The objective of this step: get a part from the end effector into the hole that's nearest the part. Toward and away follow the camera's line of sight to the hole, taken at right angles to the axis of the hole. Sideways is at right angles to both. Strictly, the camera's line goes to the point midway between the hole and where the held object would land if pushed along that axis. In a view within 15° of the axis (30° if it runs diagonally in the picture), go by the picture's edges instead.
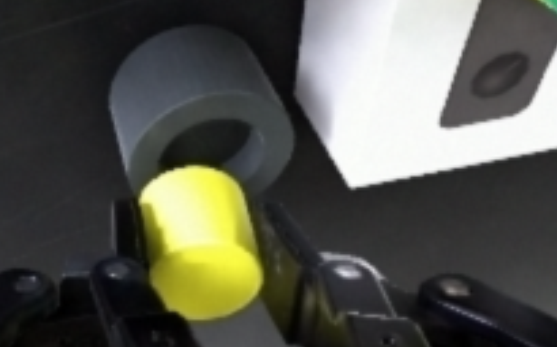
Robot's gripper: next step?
Tilt the part's tail end 5° right and 8° to the far side, pivoting on its leading end. Shift the part 10.2 mm right and 4.4 mm to the near side. Then push it straight in.
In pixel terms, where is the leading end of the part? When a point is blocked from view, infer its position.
(190, 207)
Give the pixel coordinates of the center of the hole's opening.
(211, 160)
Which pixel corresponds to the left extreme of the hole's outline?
(159, 178)
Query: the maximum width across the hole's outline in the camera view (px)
111 px
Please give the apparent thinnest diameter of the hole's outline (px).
74 px
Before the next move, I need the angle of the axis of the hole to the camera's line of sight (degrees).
47°
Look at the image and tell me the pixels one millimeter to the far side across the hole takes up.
2.3
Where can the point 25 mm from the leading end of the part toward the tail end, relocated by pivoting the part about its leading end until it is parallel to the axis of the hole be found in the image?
(213, 277)
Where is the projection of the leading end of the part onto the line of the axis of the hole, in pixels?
(221, 186)
